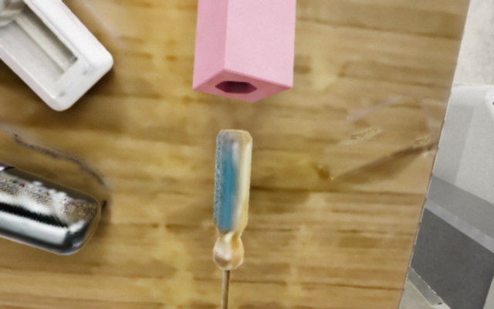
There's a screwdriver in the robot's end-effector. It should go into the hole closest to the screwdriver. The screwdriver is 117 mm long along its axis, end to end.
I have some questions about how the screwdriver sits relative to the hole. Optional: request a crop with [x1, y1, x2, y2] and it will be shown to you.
[140, 50, 370, 280]
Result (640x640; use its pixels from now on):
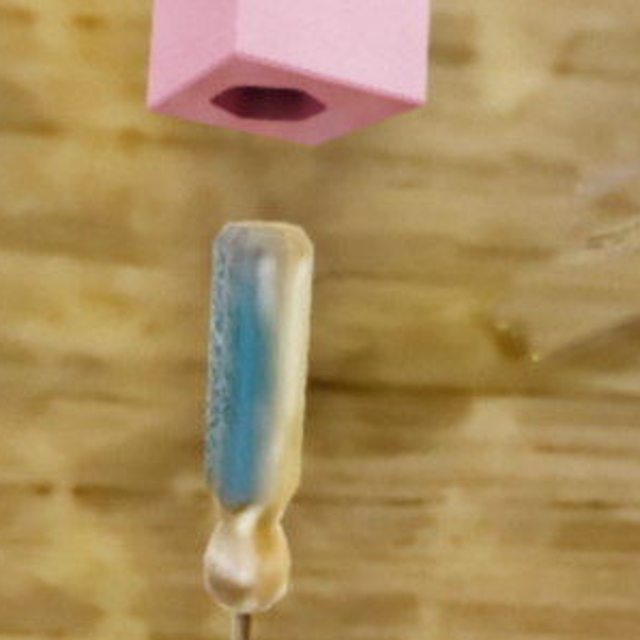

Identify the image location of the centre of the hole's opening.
(268, 104)

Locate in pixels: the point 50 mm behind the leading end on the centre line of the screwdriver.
(247, 559)

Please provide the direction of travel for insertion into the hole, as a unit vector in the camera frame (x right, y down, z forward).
[0.05, -1.00, 0.08]

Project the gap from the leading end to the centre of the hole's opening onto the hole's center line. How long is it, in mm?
15.1 mm

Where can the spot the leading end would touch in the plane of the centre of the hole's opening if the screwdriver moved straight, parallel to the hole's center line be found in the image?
(270, 114)

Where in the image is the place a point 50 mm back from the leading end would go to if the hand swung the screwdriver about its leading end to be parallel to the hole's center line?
(244, 596)

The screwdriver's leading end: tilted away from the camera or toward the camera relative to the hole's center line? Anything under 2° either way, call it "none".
Toward

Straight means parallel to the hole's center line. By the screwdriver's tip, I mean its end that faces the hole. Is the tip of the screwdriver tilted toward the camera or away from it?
toward

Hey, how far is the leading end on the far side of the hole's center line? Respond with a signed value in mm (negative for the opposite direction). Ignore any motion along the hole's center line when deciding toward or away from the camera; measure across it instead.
4.1

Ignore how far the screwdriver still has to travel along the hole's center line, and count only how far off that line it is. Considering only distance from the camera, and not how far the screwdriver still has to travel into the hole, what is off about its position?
It is too far from the camera
